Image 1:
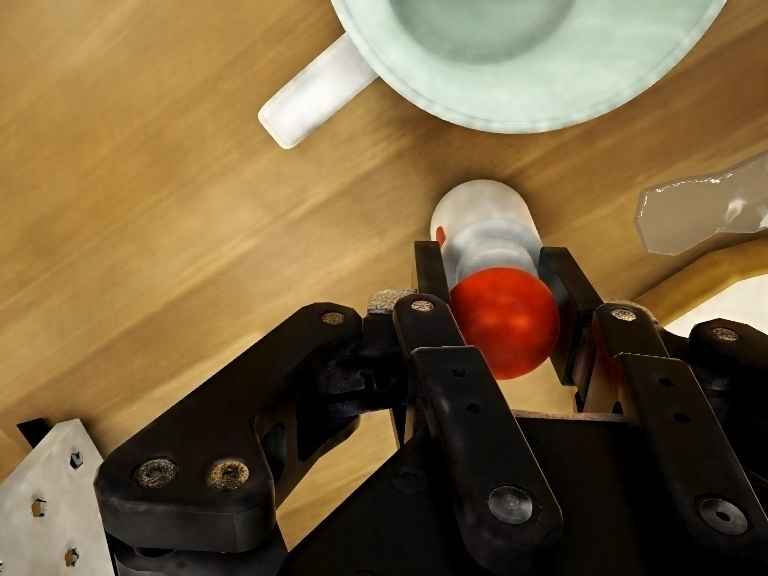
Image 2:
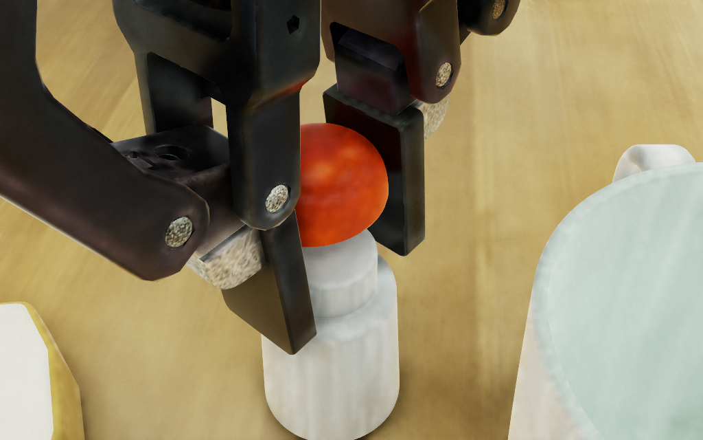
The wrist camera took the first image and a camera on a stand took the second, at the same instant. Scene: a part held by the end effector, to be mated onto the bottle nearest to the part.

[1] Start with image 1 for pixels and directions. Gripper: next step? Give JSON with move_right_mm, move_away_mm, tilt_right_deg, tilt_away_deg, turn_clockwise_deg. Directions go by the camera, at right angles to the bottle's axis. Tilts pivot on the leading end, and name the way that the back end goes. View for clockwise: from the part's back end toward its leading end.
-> {"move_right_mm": 2.6, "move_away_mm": -2.8, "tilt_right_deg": -1, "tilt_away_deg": -3, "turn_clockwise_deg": 0}
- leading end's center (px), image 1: [497, 318]
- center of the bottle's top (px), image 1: [498, 287]
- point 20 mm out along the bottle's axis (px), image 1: [509, 321]
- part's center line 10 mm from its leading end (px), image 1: [503, 339]
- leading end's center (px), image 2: [315, 196]
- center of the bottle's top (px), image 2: [325, 248]
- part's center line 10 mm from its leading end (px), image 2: [310, 158]
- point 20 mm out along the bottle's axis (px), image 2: [322, 176]
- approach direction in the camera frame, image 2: [0.01, 0.72, 0.69]
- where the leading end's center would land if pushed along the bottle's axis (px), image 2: [318, 236]
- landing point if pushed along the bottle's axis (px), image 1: [491, 299]
